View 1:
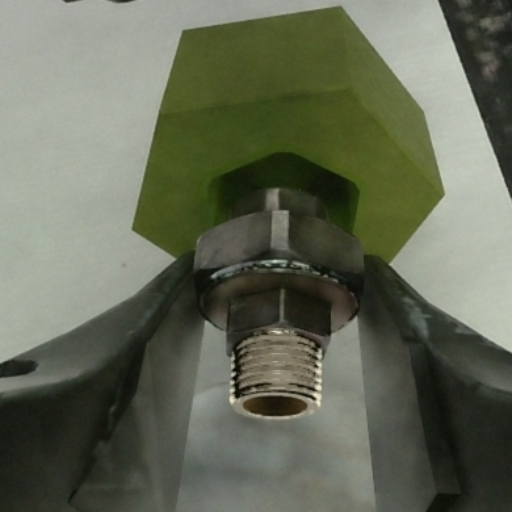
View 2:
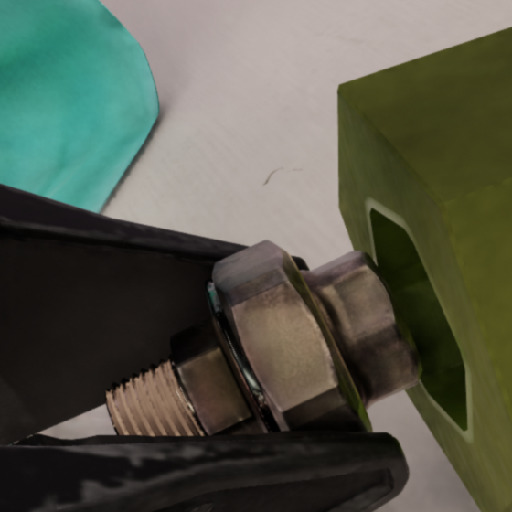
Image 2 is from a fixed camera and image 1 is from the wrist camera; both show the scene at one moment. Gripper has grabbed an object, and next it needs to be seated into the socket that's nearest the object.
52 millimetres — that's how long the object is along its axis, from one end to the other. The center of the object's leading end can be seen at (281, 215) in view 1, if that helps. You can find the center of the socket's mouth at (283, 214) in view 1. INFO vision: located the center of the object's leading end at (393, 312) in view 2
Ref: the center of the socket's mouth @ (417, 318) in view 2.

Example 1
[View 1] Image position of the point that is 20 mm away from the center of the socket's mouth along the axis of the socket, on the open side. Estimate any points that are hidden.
(281, 270)
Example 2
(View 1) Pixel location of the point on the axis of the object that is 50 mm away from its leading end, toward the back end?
(275, 399)
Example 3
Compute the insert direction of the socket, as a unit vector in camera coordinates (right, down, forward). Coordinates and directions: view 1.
[0.00, -0.73, 0.68]
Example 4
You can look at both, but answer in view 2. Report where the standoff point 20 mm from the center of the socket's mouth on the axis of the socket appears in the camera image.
(318, 358)
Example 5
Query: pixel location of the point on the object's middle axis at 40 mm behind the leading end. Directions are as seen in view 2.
(190, 408)
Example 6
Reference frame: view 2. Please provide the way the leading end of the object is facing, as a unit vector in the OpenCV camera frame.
[0.89, -0.43, 0.13]
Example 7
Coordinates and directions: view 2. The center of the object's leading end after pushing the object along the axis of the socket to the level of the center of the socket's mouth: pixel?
(415, 303)
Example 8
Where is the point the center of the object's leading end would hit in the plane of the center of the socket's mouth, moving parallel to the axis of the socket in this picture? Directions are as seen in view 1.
(281, 204)
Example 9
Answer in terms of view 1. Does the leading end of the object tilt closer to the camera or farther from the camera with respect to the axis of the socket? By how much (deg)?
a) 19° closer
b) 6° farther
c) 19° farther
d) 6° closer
d
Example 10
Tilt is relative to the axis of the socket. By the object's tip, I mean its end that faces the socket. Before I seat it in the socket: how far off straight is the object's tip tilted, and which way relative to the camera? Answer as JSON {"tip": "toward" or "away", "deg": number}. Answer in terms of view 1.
{"tip": "toward", "deg": 6}
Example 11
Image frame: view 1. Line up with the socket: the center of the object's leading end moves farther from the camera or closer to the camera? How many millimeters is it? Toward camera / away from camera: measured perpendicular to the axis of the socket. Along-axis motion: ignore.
farther, 4.0 mm
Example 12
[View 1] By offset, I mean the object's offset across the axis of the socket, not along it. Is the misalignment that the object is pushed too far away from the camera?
No
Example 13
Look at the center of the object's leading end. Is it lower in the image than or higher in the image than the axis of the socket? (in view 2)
higher
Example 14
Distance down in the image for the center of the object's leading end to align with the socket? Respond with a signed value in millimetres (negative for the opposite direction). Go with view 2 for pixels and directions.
2.8
